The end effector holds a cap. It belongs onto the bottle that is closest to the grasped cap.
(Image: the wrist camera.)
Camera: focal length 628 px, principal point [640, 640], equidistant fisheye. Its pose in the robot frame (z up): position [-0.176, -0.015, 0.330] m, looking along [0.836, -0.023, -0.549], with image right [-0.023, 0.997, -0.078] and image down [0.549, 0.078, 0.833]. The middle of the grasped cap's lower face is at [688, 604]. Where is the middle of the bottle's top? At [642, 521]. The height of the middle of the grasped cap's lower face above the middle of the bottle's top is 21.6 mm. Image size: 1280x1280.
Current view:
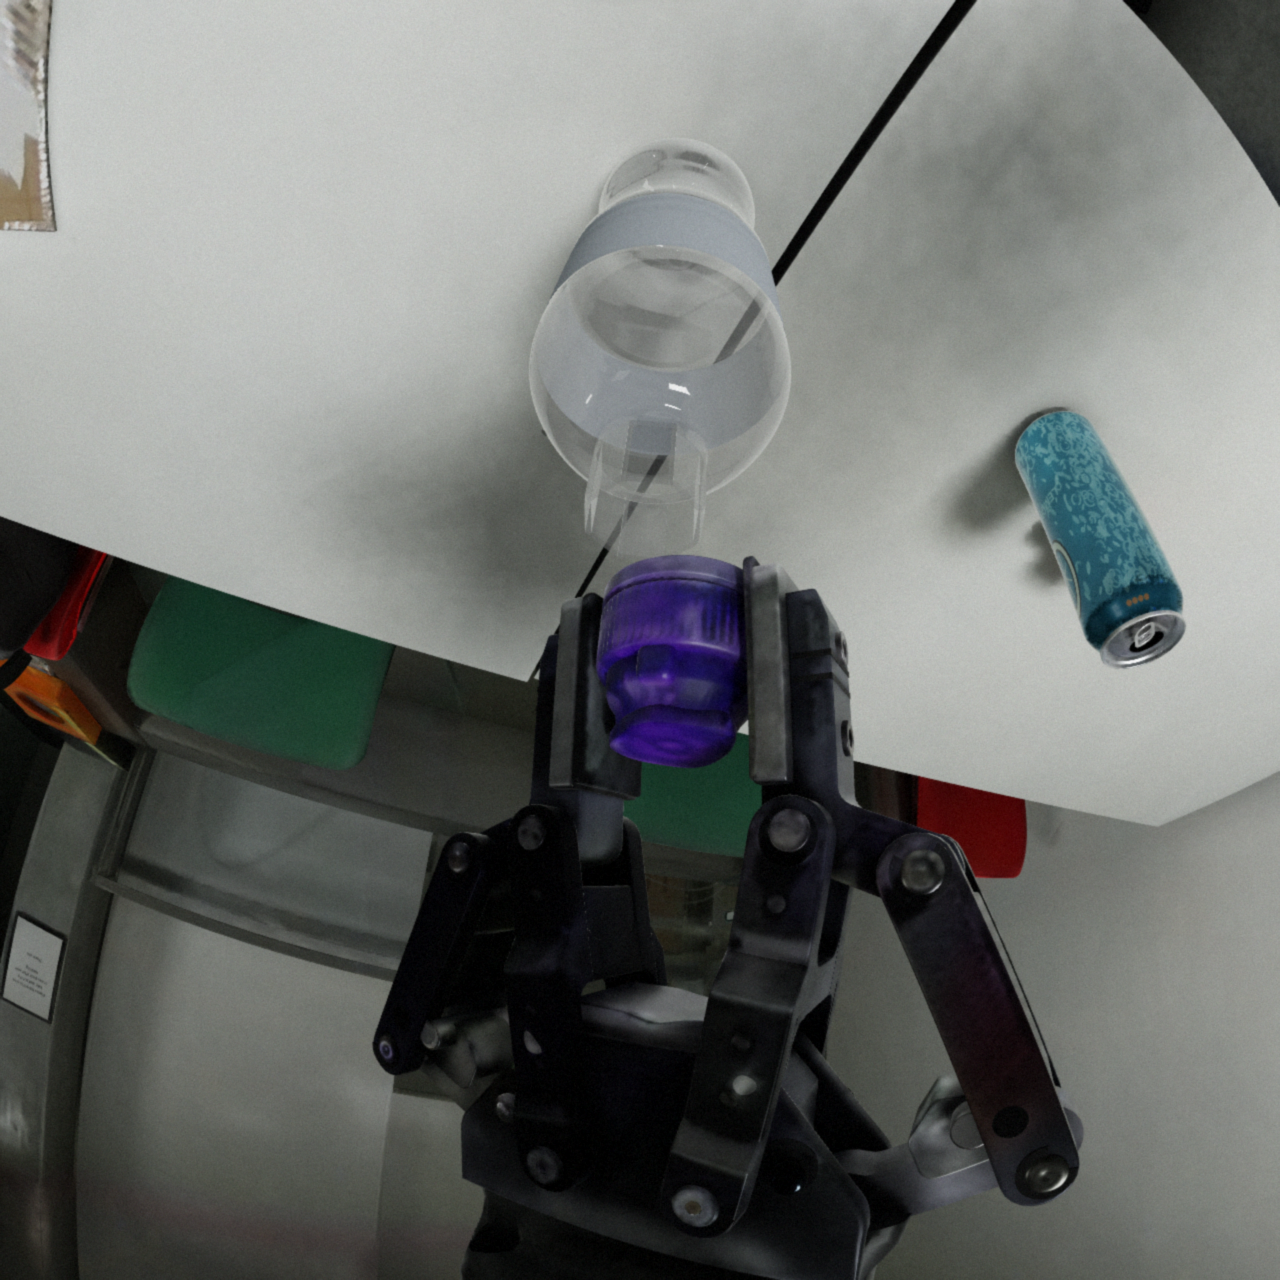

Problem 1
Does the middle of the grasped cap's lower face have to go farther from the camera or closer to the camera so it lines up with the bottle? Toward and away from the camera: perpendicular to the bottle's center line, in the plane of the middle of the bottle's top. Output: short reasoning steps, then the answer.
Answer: Leading end at [688, 604], bottle at [642, 521]
Gap along the axis ≈ 21.6 mm
Pushed straight on, it lands at [691, 522]
Its miss has a component of 3.2 px closer to the camera
Scale that way ≈ 3.29 px/mm
Offset = 3.2 / 3.29 = 1.0 mm
Answer: Farther
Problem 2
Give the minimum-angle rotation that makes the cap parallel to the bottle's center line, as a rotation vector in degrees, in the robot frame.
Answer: [-2, -6, 0]
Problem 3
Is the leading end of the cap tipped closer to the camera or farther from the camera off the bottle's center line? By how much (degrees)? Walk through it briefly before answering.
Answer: If it were straight, the cap would be seen about 53° from end-on
It's seen about 59° from end-on
Its back end leans 59 - 53 = 6° farther from the camera, so its leading end points closer to the camera
Answer: Closer, 6°
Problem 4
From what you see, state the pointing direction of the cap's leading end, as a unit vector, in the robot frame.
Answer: [-0.10, 0.03, -0.99]
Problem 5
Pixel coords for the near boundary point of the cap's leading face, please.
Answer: [695, 554]
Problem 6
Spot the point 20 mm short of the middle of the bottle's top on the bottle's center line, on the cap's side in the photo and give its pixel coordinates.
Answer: [634, 596]
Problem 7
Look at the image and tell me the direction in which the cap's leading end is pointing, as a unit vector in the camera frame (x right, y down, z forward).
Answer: [0.11, -0.88, 0.46]
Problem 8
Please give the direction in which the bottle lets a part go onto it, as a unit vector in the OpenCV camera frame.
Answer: [0.08, -0.83, 0.55]
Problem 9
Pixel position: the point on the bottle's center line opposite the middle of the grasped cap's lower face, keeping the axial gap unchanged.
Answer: [633, 603]
